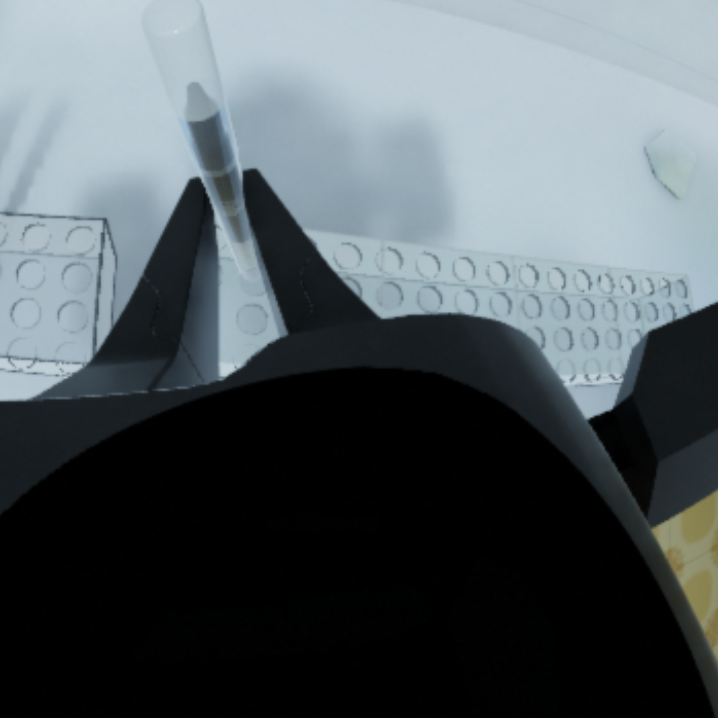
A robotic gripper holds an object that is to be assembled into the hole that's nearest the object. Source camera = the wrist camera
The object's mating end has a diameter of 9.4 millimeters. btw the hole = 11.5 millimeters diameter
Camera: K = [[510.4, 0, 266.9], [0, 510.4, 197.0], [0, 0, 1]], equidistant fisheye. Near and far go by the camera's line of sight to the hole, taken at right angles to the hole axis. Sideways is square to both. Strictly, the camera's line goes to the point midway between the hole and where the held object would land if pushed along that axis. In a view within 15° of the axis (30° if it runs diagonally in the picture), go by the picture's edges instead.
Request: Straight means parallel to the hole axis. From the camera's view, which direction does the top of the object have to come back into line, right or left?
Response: Right

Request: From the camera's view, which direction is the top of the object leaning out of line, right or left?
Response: Left

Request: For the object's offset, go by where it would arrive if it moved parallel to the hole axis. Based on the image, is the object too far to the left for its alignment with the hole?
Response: Yes

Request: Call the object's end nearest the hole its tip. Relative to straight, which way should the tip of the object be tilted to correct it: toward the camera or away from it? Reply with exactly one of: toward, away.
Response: toward
